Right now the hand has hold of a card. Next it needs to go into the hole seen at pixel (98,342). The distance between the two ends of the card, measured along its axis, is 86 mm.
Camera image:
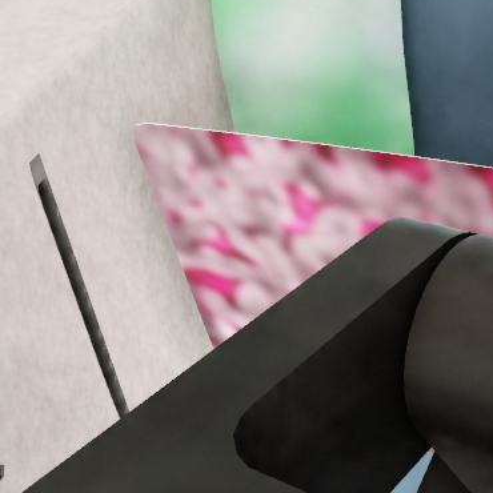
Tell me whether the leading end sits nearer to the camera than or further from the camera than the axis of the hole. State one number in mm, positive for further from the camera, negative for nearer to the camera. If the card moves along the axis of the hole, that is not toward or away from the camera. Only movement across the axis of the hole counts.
10.8

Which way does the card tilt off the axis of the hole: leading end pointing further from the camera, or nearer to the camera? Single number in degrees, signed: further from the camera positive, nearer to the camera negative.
10

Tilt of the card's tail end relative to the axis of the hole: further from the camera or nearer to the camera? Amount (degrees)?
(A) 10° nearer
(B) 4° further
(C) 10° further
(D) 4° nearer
A

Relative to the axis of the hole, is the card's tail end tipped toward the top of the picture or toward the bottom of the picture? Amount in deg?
Down, 1°

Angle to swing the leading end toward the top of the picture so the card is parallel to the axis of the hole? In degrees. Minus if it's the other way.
-1
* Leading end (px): (186, 275)
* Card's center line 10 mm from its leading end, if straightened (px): (245, 287)
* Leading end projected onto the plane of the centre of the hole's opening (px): (155, 269)
